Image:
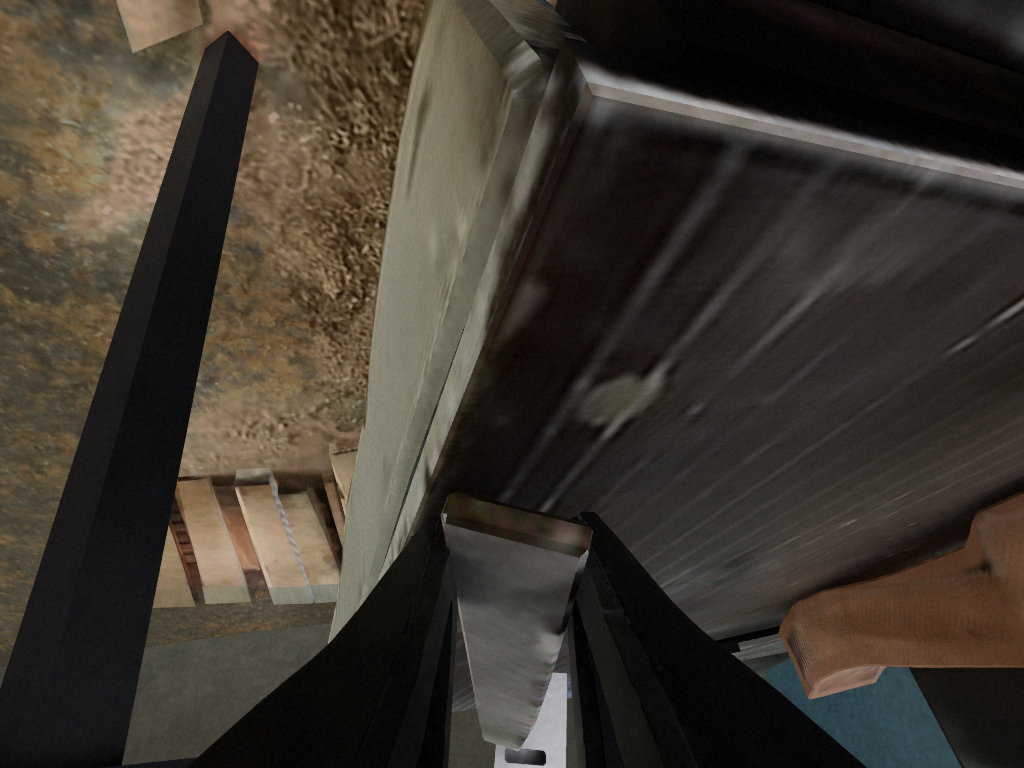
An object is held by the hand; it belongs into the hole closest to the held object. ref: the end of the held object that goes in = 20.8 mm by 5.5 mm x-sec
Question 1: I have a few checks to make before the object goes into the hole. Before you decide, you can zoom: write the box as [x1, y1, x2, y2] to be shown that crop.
[430, 598, 600, 768]
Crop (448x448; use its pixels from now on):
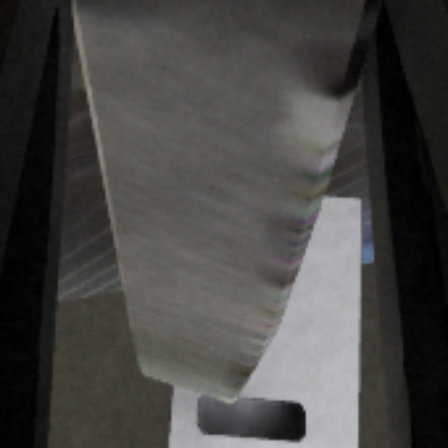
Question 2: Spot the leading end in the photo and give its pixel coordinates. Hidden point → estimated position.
[188, 375]
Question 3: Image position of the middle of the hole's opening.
[251, 417]
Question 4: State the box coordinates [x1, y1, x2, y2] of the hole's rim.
[197, 393, 305, 442]
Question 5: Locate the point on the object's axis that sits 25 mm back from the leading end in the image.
[189, 361]
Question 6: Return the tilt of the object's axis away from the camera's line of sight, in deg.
5
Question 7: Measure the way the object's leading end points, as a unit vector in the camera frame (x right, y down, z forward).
[-0.02, 0.62, 0.78]
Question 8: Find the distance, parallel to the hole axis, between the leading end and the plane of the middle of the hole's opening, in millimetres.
Can't tell exactly when looking along the axis: about 0 to 14 mm. A look from the side would help.
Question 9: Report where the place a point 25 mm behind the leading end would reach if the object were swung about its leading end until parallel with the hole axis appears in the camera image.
[186, 373]
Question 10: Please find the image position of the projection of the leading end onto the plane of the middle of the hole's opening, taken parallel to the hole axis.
[189, 376]
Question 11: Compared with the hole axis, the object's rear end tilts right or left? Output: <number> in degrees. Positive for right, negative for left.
+1
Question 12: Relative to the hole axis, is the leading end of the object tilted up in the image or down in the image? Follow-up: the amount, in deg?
4 deg down
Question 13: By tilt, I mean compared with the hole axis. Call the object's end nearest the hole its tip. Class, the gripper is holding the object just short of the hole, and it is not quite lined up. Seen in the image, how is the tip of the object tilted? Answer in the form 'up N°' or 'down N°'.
down 4°
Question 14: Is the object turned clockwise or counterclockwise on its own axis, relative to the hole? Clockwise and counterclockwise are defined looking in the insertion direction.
Clockwise
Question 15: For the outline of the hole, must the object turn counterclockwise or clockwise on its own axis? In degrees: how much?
11 deg counterclockwise
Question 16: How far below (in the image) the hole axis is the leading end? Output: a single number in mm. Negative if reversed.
-7.0
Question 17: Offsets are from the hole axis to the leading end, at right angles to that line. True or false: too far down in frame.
False
